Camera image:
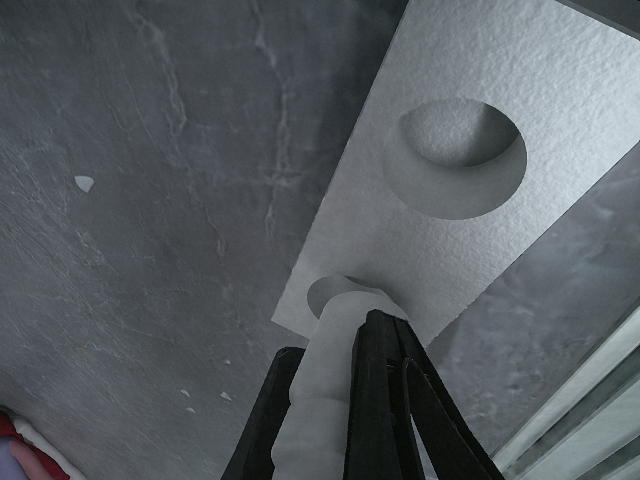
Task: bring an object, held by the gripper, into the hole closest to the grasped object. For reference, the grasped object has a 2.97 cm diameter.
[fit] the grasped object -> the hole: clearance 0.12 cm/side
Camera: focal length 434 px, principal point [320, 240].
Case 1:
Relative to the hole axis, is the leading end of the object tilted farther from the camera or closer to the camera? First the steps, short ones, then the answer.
If it were straight, the object would be seen about 53° from end-on
It's seen about 47° from end-on
Its rear end leans 53 - 47 = 6° closer to the camera, so its leading end points farther from the camera
So: Farther

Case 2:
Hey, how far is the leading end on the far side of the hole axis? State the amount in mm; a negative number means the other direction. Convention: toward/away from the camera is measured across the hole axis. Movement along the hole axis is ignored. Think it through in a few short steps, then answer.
Leading end at [367, 322], hole at [351, 309]
Gap along the axis ≈ 4.6 mm
Pushed straight in, it lands at [371, 311]
Its miss has a component of 4.5 px closer to the camera
Scale that way ≈ 1.84 px/mm
Offset = 4.5 / 1.84 = 2.4 mm
So: -2.4
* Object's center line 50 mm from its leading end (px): [322, 472]
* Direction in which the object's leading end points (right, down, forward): [0.30, -0.56, 0.77]
